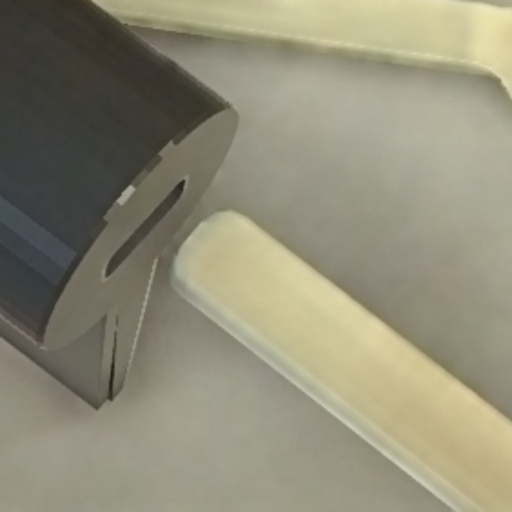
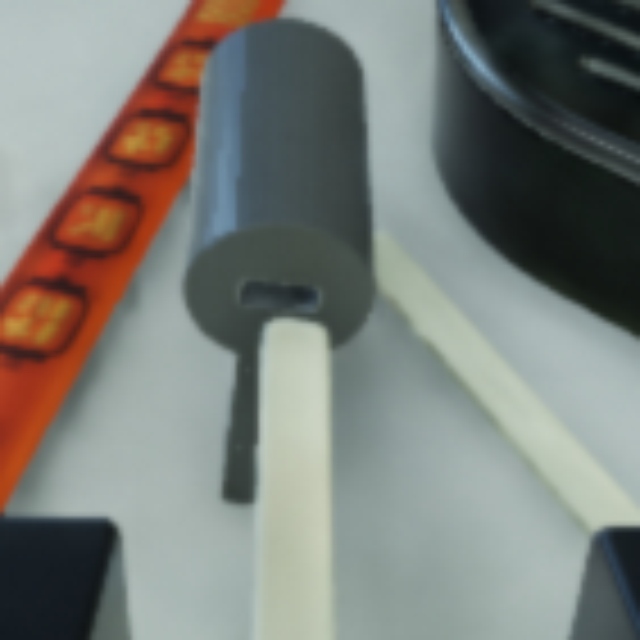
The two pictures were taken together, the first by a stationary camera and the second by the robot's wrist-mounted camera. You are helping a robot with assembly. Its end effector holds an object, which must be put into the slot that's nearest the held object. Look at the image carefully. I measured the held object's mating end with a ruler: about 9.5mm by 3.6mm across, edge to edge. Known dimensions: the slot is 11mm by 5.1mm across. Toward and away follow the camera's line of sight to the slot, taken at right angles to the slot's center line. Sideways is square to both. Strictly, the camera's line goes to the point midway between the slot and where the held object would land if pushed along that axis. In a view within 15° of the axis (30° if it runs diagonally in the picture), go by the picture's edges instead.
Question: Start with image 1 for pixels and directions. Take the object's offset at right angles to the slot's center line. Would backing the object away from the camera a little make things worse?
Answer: Yes
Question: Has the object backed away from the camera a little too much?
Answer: Yes
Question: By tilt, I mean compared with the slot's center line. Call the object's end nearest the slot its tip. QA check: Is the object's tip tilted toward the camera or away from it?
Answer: The tip is tilted 6° toward the camera.
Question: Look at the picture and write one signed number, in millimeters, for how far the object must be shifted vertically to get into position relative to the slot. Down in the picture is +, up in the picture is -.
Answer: +1.8 mm
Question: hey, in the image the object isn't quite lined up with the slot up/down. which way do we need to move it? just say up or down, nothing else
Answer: down
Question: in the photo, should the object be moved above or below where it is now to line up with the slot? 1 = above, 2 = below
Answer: 2
